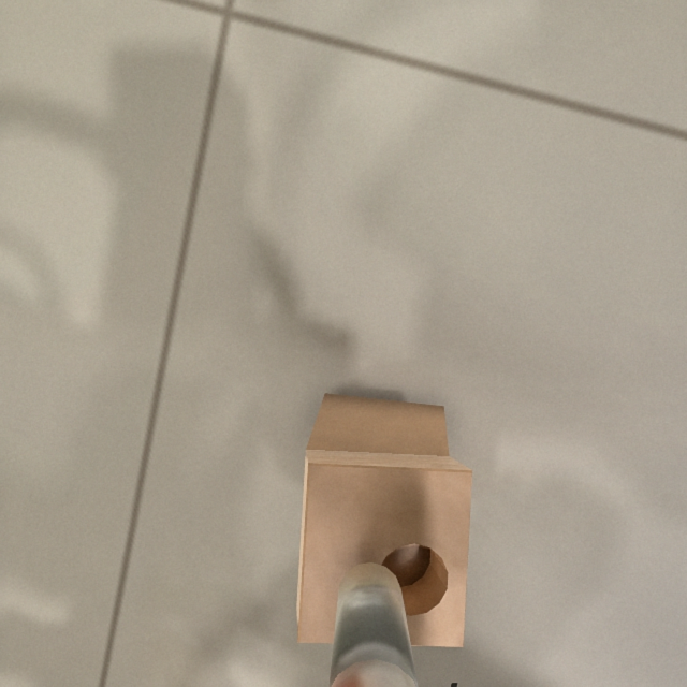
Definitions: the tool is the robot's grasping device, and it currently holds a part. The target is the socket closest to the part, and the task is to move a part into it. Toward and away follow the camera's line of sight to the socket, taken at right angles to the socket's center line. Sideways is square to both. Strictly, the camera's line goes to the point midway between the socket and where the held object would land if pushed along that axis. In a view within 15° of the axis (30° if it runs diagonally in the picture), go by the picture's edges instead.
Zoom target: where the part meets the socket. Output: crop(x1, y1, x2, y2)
crop(210, 377, 520, 687)
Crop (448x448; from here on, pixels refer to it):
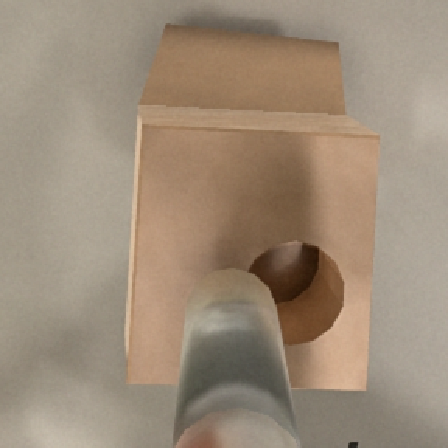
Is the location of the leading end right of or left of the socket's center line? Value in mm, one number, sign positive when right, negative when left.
-10.8
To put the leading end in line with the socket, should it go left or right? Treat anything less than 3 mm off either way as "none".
right
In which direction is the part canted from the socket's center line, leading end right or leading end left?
right
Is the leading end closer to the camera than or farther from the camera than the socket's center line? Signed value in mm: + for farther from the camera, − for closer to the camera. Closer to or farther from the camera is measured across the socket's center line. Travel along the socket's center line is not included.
-6.5
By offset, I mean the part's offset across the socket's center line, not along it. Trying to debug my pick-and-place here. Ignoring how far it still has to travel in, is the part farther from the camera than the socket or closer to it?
Closer
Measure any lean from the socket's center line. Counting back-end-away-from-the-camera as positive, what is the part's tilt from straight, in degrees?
-2 degrees
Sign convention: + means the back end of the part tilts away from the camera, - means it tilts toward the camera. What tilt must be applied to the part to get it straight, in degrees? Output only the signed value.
+2
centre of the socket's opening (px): [293, 293]
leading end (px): [230, 312]
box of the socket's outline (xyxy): [242, 240, 343, 345]
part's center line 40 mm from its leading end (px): [234, 421]
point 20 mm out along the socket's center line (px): [316, 333]
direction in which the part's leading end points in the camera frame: [0.03, 0.02, 1.00]
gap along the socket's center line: 13.7 mm
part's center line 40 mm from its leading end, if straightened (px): [268, 421]
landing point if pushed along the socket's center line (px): [222, 286]
